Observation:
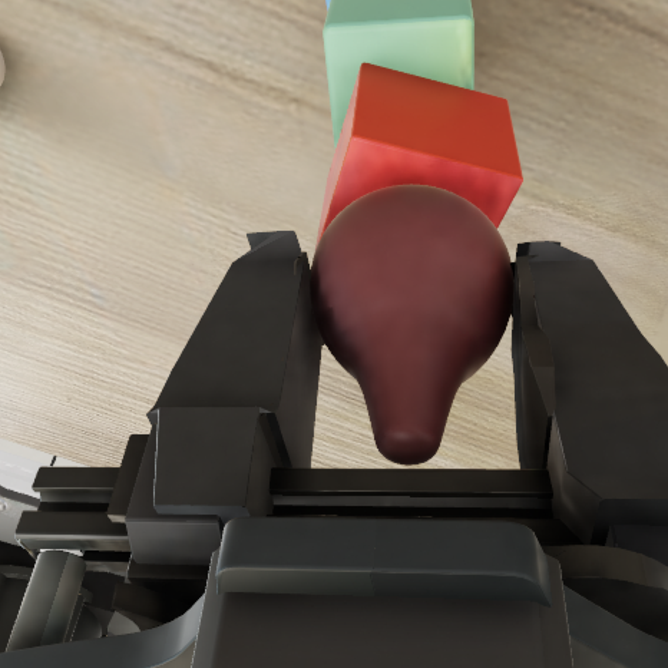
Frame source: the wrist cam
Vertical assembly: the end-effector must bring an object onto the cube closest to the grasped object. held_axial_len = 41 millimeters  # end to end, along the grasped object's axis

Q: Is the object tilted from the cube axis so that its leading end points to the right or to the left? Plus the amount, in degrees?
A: right, 0.3°

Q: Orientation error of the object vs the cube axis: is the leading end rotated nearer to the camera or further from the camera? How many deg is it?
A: nearer, 3.3°
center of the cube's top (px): (411, 226)
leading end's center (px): (411, 250)
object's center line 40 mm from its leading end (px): (407, 450)
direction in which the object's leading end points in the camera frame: [0.10, -0.65, 0.76]
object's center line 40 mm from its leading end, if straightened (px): (408, 439)
